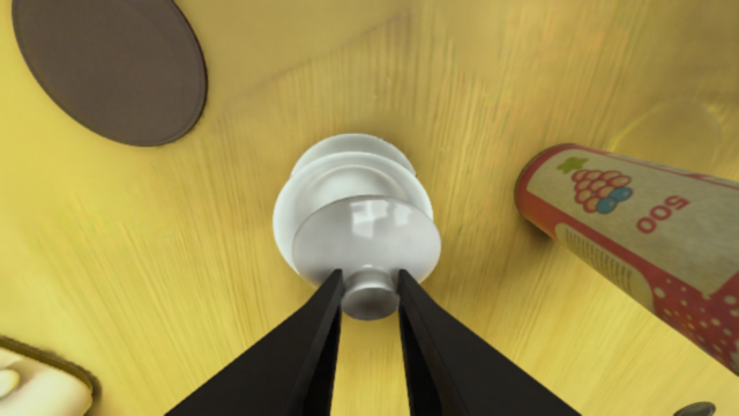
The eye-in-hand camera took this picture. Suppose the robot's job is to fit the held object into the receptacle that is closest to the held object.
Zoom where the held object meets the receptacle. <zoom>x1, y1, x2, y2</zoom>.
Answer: <zoom>240, 110, 520, 390</zoom>
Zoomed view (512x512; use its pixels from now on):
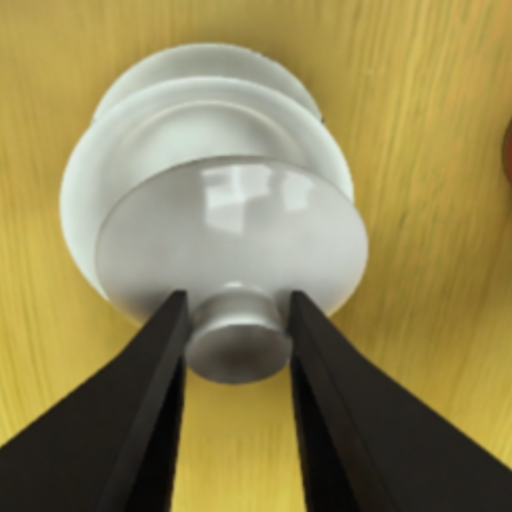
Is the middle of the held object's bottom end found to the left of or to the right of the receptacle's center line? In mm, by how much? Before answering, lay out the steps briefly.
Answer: Leading end at (232, 264), receptacle at (208, 221)
Gap along the axis ≈ 14.5 mm
Pushed straight in, it lands at (230, 236)
Its miss has a component of 20.9 px right
Scale that way ≈ 3.3 px/mm
Offset = 20.9 / 3.3 = 6.3 mm
Final answer: Right, 6.3 mm
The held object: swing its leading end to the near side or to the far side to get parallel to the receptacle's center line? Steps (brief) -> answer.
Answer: Leading end at (232, 264)
20 mm back along its center line: (237, 324)
If it were straight, that would be at (237, 312)
The difference has a component of 13.4 px to the far side
At about 3.23 px/mm, that's 13.4 / 3.23 = 4.1 mm
Its back end leans asin(4.1 / 20) = 12° that way, so its leading end points to the near side
Final answer: Far side
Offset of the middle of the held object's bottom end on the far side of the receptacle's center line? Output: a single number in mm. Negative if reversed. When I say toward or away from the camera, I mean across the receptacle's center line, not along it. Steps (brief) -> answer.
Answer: Leading end at (232, 264), receptacle at (208, 221)
Gap along the axis ≈ 14.5 mm
Pushed straight in, it lands at (230, 236)
Its miss has a component of 16.6 px to the far side
Scale that way ≈ 2.84 px/mm
Offset = 16.6 / 2.84 = 5.8 mm
Final answer: 5.8
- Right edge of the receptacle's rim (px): (344, 214)
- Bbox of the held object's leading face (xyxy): [95, 153, 366, 343]
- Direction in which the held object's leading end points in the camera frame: [-0.06, -0.59, 0.80]
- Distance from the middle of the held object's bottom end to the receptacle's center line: 8.6 mm
